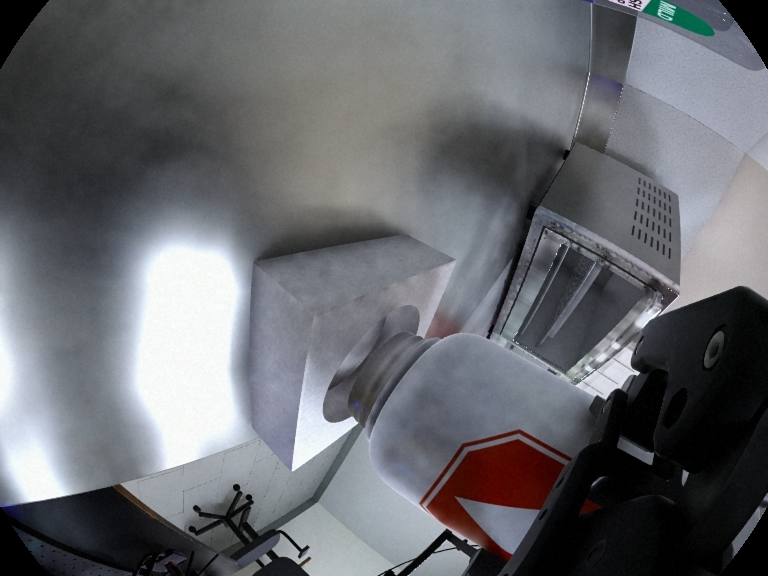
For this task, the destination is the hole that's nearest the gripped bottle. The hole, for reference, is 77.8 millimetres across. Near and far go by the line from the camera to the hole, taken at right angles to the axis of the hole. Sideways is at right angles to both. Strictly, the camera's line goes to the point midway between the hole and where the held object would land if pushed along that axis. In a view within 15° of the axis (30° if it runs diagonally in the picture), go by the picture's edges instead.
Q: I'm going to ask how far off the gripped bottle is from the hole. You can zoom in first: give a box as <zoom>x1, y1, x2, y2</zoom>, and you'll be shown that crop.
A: <zoom>280, 206, 650, 576</zoom>
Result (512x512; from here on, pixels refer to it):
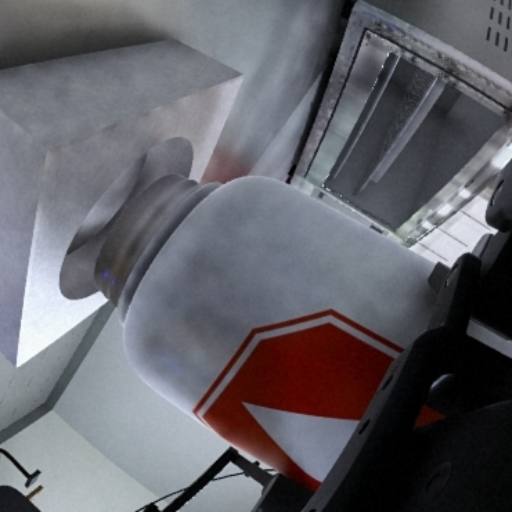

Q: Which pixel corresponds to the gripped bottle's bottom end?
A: [142, 234]

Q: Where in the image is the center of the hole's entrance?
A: [132, 223]

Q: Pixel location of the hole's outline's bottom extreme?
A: [71, 299]

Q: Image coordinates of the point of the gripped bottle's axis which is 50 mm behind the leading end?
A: [247, 303]

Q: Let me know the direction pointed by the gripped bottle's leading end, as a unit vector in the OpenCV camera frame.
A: [-0.77, -0.42, 0.49]

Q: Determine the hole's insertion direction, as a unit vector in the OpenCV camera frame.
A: [-0.76, -0.48, 0.44]

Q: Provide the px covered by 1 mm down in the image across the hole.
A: 2.6

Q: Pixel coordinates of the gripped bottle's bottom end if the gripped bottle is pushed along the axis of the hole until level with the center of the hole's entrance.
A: [135, 229]

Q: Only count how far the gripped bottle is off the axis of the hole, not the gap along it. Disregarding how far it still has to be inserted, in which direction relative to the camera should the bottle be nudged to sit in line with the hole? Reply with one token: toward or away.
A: toward

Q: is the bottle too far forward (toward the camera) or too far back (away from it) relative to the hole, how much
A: too far back, 7.2 mm

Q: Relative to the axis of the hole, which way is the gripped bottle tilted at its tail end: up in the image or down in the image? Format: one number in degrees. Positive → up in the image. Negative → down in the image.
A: 2

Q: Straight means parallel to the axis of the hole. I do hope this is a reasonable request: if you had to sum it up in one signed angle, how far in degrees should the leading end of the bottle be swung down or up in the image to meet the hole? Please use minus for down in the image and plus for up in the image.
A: +2°

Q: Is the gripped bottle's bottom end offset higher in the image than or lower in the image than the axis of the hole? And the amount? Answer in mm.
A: lower, 1.2 mm

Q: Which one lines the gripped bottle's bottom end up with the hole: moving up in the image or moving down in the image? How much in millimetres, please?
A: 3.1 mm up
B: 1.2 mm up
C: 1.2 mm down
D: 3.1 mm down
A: B

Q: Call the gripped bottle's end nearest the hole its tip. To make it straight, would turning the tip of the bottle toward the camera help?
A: Yes

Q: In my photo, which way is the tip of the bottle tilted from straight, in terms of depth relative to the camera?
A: Away from the camera
